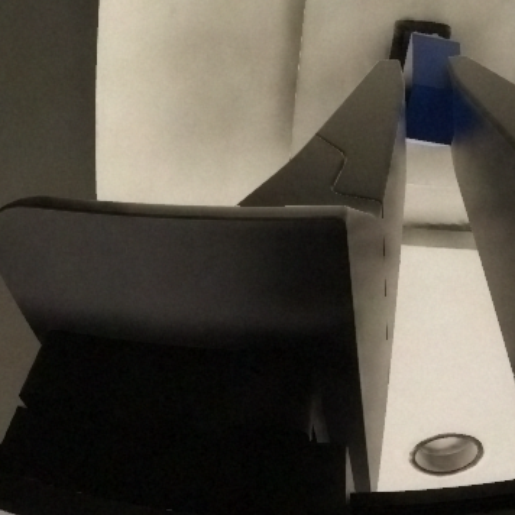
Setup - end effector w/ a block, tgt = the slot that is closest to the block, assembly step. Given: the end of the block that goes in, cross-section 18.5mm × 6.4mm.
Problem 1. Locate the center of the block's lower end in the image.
x=419, y=76

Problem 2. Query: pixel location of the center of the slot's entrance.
x=416, y=76

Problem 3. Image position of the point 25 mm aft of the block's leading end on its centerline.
x=431, y=112

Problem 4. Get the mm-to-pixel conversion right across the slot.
4.7

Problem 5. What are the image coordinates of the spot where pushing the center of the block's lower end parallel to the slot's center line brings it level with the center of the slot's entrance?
x=419, y=76

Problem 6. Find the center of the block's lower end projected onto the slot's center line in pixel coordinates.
x=416, y=77

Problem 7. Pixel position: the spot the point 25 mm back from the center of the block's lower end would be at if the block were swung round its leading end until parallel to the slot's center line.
x=430, y=113

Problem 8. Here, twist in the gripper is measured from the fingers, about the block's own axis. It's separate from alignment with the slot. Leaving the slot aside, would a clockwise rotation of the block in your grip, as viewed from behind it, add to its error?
Yes

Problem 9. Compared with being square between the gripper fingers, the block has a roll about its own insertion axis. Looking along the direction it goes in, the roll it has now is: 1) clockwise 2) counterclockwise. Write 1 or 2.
1

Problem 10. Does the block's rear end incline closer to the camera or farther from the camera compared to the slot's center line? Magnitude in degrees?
0°

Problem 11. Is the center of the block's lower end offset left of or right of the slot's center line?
Right

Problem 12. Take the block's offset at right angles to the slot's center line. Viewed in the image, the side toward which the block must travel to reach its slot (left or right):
Left

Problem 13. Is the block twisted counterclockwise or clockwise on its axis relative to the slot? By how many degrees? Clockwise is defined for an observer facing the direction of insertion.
Clockwise, 5°

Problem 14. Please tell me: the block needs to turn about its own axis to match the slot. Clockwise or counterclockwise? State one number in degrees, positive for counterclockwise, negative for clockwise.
5
